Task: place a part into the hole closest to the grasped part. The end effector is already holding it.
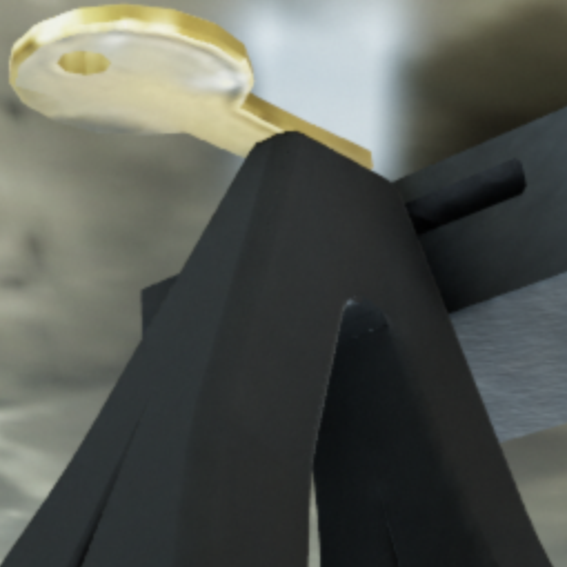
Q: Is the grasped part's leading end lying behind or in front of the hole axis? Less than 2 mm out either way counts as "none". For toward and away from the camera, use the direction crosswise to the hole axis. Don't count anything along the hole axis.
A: Behind
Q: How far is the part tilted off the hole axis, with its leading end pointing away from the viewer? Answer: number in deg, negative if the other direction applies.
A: -1
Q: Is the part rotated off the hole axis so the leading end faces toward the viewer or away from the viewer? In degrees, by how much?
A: 1 degree toward
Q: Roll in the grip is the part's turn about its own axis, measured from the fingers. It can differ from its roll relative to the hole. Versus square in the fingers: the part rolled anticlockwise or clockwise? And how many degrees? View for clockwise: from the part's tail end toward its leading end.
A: 0 degrees
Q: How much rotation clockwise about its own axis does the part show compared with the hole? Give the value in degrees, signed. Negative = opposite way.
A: 1
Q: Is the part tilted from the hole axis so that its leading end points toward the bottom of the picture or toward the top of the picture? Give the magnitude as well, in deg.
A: 3 degrees down
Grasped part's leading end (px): (349, 171)
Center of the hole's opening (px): (455, 201)
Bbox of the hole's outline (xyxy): [389, 154, 527, 245]
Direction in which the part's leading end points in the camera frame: [0.69, 0.33, 0.65]
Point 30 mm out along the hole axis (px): (199, 106)
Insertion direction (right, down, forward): [0.69, 0.28, 0.67]
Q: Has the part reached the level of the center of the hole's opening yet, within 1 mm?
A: No
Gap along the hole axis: 5.1 mm
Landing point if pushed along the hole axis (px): (387, 185)
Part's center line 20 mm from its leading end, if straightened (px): (179, 110)
